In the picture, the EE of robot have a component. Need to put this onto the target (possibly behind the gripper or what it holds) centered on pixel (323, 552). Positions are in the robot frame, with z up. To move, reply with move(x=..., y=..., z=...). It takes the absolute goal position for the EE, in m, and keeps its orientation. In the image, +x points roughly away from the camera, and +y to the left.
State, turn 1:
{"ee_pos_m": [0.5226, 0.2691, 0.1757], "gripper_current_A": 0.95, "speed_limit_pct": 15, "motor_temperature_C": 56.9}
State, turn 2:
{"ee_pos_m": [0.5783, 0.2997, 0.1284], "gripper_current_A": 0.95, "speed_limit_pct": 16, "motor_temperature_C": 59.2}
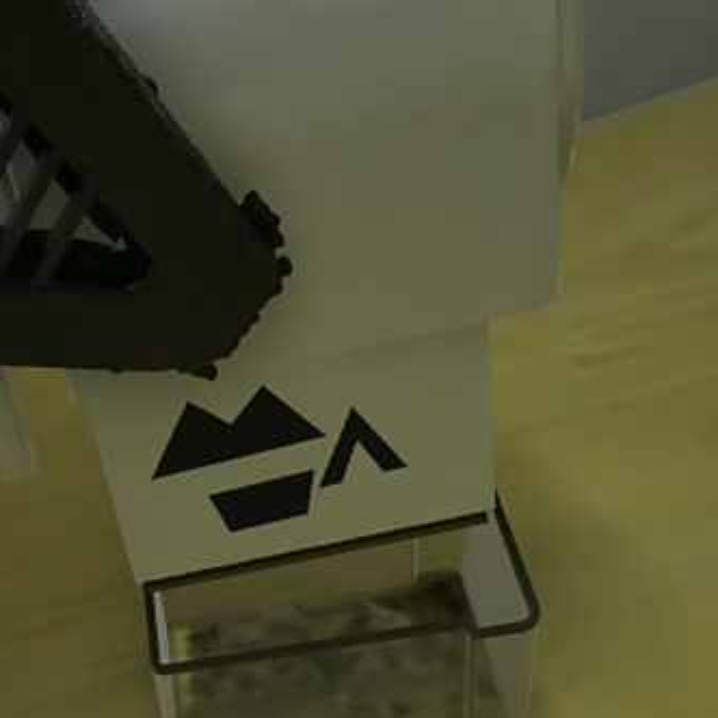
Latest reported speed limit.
16%
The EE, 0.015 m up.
move(x=0.5783, y=0.2997, z=0.1434)
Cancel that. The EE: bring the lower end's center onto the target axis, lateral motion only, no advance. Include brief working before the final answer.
Now at [0.5783, 0.2997, 0.1284]
Move by [-0.0025, -0.0038, 0.0000]
x: 0.5783 - 0.0025 = 0.5758
y: 0.2997 - 0.0038 = 0.2959
z: 0.1284 + 0.0000 = 0.1284
Answer: move(x=0.5758, y=0.2959, z=0.1284)
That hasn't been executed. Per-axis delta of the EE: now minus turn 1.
[0.0557, 0.0306, -0.0473]
